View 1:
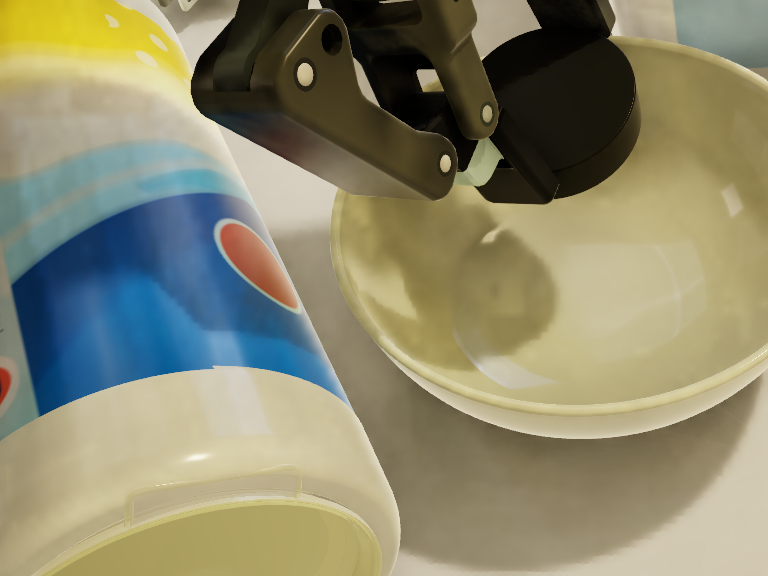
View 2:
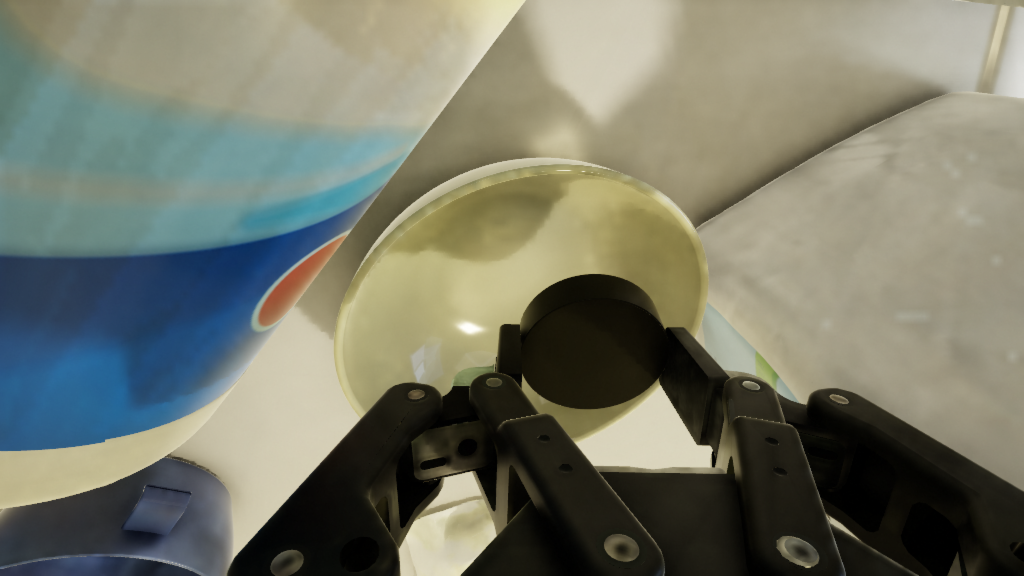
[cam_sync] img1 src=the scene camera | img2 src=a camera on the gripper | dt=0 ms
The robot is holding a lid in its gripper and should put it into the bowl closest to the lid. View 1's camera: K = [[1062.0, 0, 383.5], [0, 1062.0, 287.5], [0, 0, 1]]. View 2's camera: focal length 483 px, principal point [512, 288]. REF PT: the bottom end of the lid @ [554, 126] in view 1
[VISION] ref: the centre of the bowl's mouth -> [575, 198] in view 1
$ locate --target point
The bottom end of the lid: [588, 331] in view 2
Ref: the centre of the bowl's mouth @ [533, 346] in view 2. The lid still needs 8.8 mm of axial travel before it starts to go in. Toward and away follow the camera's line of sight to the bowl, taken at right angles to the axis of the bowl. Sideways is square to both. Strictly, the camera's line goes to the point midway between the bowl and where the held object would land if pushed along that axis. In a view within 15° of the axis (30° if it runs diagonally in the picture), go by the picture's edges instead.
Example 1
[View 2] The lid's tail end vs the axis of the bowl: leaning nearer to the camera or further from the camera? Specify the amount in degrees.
nearer, 7°

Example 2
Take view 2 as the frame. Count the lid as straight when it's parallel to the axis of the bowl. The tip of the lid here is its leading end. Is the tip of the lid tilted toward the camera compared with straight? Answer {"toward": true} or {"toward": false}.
{"toward": false}

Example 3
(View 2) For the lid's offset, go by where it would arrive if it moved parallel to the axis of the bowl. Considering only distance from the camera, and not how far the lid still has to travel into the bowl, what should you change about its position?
Move it farther from the camera

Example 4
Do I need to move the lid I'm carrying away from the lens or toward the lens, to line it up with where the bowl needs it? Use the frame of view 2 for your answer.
I need to move it away from the lens.

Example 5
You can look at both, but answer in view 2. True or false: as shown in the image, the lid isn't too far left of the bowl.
True

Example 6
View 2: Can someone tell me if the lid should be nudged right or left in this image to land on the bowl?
It should be nudged left.

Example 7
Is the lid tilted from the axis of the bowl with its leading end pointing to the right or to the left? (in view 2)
right

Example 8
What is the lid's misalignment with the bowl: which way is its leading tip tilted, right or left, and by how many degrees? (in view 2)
Right, 12 degrees
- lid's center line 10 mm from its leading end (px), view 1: [547, 106]
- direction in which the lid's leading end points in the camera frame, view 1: [0.32, 0.43, 0.84]
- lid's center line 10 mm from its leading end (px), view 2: [592, 350]
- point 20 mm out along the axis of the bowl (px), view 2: [549, 386]
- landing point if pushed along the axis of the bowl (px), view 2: [579, 315]
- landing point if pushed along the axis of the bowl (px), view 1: [556, 148]
